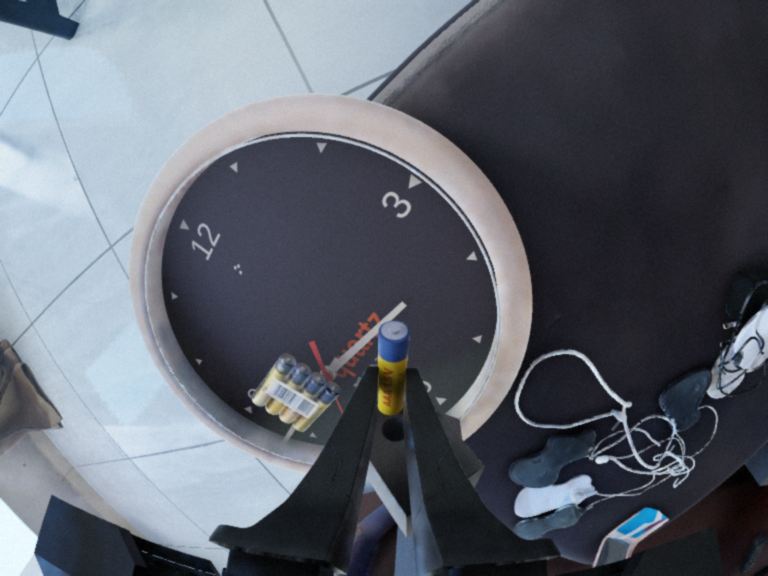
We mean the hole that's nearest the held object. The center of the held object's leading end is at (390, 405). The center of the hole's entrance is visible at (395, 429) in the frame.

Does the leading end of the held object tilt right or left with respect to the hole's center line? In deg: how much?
4° left

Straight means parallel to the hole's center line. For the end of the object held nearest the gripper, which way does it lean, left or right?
right

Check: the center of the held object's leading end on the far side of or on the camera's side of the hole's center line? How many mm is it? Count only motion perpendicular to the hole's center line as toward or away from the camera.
9.7 mm to the far side

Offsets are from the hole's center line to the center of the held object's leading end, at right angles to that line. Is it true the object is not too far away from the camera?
No
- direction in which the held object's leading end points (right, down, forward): [-0.02, 0.79, 0.61]
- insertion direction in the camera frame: [0.05, 0.75, 0.66]
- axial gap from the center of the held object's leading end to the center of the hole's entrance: 2.7 mm

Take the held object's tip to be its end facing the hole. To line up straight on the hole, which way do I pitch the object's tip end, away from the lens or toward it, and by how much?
Away from the lens, 4°

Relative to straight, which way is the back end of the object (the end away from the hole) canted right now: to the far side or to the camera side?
Far side
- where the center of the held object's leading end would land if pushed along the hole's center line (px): (390, 408)
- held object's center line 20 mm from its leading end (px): (391, 375)

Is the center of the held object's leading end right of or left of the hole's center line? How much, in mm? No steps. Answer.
1.4 mm left

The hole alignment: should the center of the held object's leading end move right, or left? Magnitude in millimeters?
1.4 mm right
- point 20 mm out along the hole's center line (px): (393, 404)
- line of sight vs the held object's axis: 34°
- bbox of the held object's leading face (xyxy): [377, 395, 402, 416]
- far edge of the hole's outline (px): (394, 417)
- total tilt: 6°
